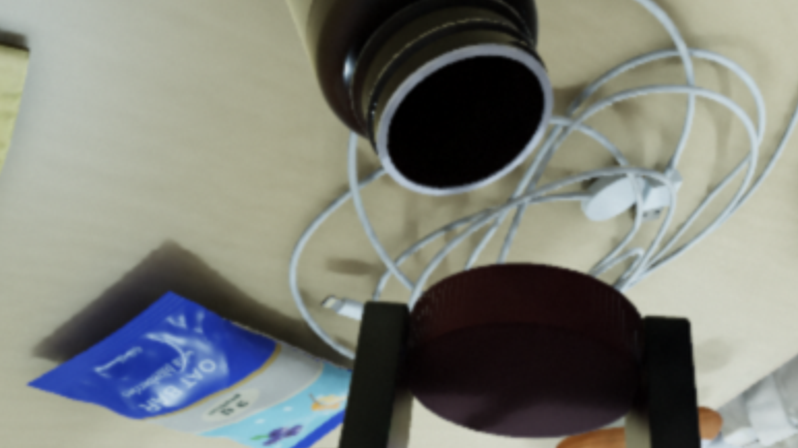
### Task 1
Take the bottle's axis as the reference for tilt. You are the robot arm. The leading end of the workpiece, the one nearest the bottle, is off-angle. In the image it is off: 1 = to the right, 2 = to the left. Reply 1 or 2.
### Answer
1
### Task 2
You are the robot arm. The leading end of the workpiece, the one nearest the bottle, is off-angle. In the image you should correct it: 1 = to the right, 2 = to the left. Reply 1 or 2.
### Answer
2
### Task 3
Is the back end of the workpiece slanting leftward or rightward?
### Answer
It slants leftward.
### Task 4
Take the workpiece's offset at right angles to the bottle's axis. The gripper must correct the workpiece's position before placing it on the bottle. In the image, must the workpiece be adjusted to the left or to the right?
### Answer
To the right
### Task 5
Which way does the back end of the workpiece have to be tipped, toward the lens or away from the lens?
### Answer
Away from the lens
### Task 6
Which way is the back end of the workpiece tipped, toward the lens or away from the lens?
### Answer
Toward the lens
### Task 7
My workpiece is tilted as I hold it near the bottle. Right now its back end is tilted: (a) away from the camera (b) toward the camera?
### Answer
b
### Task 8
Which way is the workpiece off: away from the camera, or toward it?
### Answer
away
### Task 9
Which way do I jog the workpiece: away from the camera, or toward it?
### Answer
toward
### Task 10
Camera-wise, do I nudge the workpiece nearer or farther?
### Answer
nearer
